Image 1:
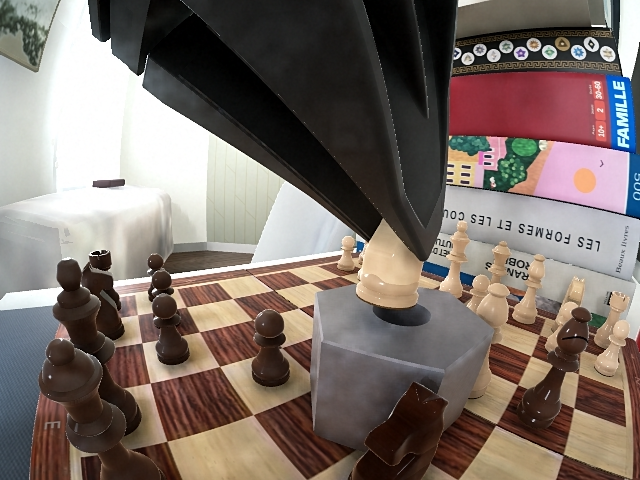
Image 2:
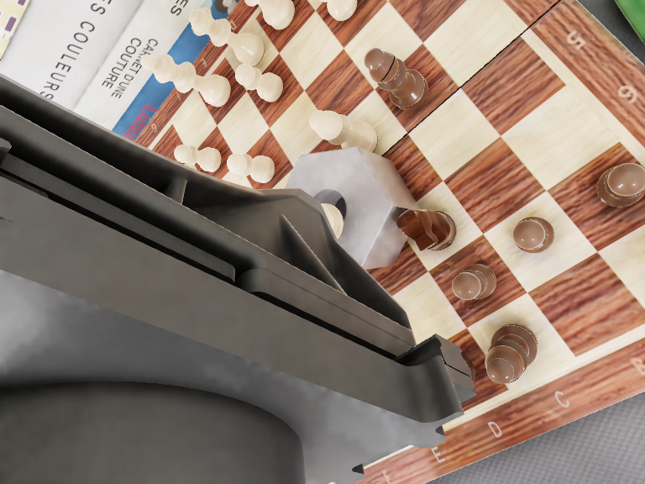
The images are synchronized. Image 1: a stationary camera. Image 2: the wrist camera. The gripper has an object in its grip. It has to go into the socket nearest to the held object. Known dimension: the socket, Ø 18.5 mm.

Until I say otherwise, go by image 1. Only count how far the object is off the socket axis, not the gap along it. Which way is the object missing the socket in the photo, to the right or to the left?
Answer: It's missing it to the left.

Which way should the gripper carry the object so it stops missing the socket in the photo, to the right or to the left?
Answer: It should carry it to the right.

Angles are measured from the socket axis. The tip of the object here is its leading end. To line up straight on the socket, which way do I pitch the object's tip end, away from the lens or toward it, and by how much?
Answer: Away from the lens, 4.6°

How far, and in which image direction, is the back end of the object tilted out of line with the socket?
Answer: 2.0° to the right

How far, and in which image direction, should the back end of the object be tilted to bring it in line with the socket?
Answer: 2.0° to the left

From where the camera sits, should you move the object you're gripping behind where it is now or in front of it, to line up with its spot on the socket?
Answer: Behind
